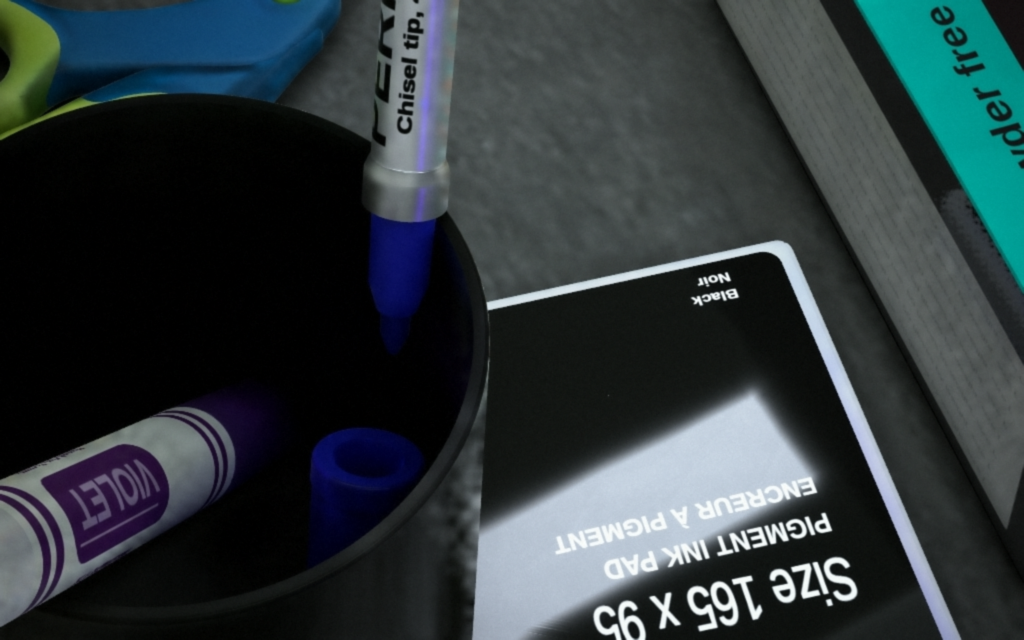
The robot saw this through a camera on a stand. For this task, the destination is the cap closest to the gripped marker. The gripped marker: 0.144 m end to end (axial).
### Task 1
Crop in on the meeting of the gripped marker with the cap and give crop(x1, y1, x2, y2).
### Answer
crop(130, 60, 610, 540)
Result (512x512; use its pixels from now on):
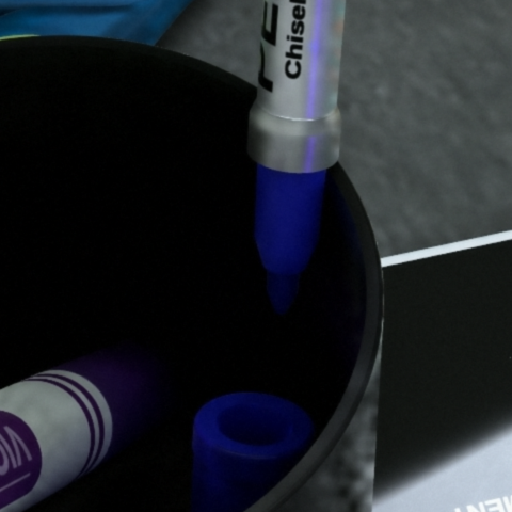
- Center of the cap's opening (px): (254, 423)
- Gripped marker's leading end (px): (280, 311)
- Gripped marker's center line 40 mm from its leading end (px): (303, 27)
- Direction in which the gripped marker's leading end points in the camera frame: [-0.09, 0.87, 0.48]
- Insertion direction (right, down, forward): [-0.10, 0.87, 0.49]
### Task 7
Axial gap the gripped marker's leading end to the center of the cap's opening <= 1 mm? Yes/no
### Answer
No
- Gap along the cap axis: 16 mm
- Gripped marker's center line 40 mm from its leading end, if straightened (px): (306, 29)
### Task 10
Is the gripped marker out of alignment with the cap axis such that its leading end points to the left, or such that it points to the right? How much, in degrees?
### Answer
Right, 1°
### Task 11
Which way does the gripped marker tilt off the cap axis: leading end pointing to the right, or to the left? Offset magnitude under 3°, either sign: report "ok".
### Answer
ok
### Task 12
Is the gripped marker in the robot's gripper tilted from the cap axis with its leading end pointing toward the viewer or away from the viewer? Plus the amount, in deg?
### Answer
Toward, 1°
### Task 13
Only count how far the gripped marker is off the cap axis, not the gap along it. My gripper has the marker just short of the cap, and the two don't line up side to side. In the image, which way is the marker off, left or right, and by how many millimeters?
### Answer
Right, 2 mm
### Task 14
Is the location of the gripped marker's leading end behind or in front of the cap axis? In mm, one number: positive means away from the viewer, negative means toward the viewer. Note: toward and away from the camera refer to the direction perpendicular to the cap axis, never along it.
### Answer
3
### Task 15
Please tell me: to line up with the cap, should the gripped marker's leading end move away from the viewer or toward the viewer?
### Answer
Toward
